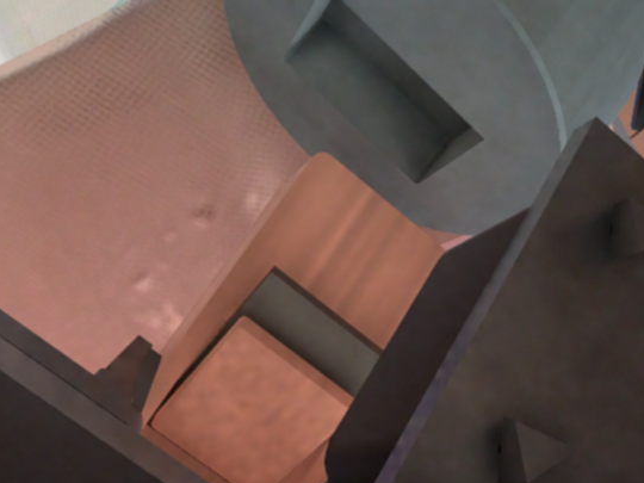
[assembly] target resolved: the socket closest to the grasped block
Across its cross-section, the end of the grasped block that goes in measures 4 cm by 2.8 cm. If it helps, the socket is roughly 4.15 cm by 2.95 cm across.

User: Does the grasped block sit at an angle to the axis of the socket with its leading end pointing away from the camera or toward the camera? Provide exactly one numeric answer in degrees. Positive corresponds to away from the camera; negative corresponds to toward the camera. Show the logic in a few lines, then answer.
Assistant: If it were straight, the grasped block would be seen about 65° from end-on
It's seen about 64° from end-on
Its back end leans 65 - 64 = 1° toward the camera, so its leading end points away from the camera
=> 1
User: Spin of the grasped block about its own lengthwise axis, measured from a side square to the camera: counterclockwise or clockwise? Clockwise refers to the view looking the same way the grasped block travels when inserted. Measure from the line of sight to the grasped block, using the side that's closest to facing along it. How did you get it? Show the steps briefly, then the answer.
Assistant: Across its leading end, its midline runs from (298, 167) to (430, 275)
Square to the camera, that would run from (293, 174) to (437, 271)
So it's rolled about 12° clockwise
=> Clockwise
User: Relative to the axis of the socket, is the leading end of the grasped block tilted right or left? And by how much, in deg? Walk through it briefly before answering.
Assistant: Leading end at (365, 222)
50 mm back along its center line: (245, 399)
If it were straight, that would be at (229, 388)
The difference has a component of 19.6 px right
At about 4.64 px/mm, that's 19.6 / 4.64 = 4.2 mm
Its back end leans asin(4.2 / 50) = 5° that way, so its leading end points left
=> Left, 5°
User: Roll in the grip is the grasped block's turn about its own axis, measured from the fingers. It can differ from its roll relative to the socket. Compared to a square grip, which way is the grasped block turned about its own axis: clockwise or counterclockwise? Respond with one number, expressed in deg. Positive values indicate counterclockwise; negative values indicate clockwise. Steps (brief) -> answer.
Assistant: Across its leading end, its midline runs from (298, 167) to (430, 275)
Square in the fingers, that would run from (297, 168) to (431, 275)
So it's rolled about 1° clockwise
=> -1
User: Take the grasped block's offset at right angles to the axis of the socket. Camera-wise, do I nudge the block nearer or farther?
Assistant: nearer
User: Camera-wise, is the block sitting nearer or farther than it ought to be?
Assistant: farther
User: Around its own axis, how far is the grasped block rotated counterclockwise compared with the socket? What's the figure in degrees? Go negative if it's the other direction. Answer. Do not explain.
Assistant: -2
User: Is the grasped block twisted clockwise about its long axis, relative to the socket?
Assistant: Yes
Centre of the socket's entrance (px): (375, 95)
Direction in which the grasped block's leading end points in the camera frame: [0.55, -0.80, 0.25]
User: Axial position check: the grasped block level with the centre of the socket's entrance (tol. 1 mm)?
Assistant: No
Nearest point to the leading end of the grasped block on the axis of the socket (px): (337, 139)
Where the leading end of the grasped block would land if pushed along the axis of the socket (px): (398, 182)
